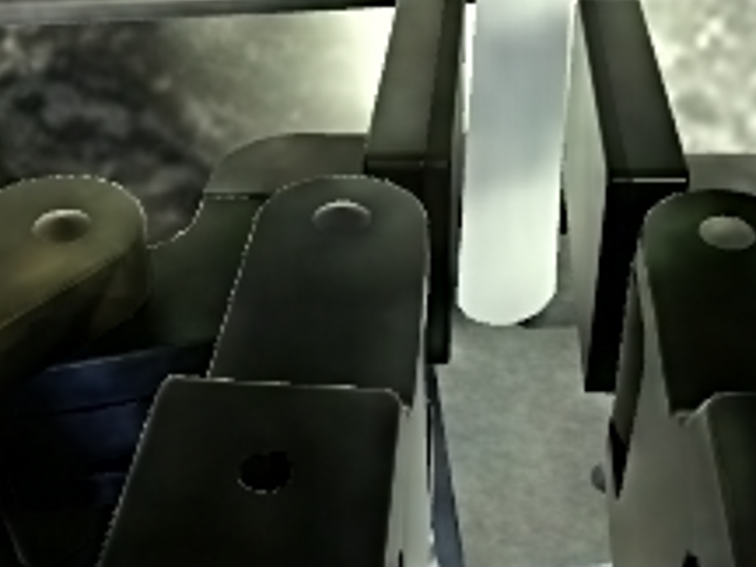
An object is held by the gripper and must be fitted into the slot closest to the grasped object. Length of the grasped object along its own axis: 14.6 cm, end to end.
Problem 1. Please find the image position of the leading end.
[506, 320]

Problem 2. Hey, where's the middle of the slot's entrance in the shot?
[569, 313]

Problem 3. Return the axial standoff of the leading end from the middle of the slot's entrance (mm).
0 mm

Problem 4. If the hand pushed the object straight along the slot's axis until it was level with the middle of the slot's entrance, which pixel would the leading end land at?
[506, 322]

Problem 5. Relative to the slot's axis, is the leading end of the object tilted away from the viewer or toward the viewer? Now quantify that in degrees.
away, 5.0°

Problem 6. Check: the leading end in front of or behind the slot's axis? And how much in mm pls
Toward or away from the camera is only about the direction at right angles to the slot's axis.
in front, 2 mm

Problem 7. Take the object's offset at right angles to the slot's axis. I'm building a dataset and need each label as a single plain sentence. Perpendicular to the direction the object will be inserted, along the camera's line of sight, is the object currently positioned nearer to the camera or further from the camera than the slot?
It is positioned nearer to the camera.
